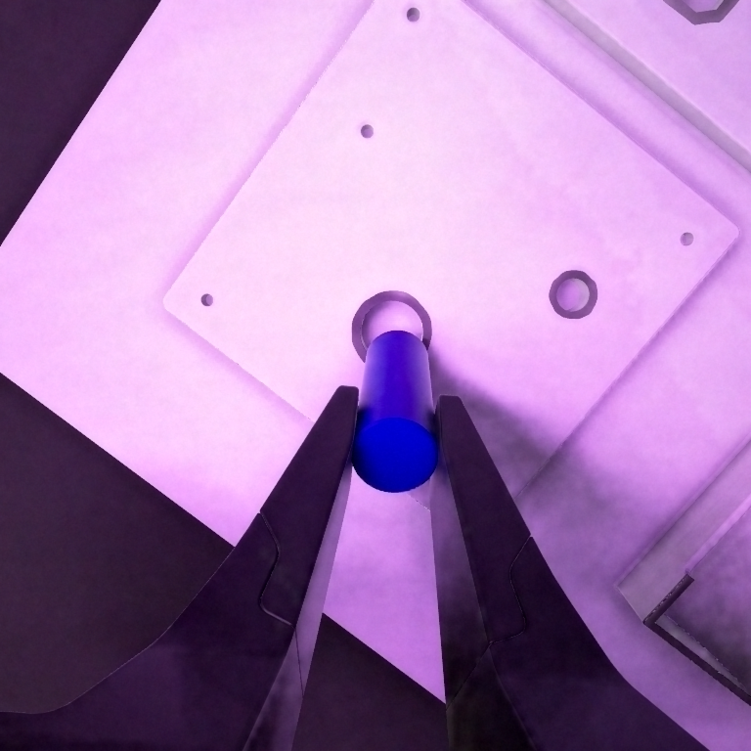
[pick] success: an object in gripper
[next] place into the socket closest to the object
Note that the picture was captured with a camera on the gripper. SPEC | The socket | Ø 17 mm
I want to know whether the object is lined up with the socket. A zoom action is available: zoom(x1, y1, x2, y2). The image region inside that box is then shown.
zoom(230, 240, 510, 520)
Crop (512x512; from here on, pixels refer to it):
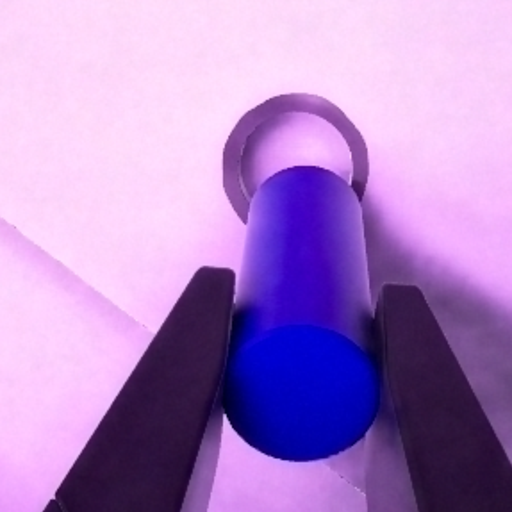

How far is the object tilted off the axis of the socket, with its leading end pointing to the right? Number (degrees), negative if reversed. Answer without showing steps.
0

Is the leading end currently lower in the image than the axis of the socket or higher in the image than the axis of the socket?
lower

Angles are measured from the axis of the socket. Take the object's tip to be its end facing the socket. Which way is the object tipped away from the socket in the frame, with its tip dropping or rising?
rising

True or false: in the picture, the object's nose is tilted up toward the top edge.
True
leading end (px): (305, 217)
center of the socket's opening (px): (295, 169)
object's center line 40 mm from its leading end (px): (302, 353)
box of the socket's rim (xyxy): [237, 111, 352, 226]
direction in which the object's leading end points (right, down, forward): [0.04, -0.39, 0.92]
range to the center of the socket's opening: 16.2 cm

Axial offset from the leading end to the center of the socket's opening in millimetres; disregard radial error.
Hard to tell when looking along the axis: roughly 0 to 15 mm. A look from the side would settle it.
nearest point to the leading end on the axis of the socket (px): (294, 173)
